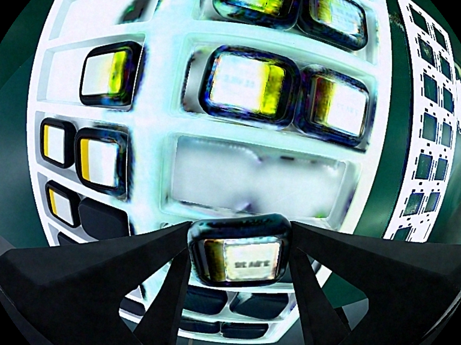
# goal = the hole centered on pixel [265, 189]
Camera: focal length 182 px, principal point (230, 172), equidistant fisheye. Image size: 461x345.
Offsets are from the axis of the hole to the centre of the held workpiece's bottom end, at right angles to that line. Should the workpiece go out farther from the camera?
No

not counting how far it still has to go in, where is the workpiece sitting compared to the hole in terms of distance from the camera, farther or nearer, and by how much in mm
farther, 21 mm

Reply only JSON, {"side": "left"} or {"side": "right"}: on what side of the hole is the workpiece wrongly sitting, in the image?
{"side": "left"}

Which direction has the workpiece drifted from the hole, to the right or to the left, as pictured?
It has drifted to the left.
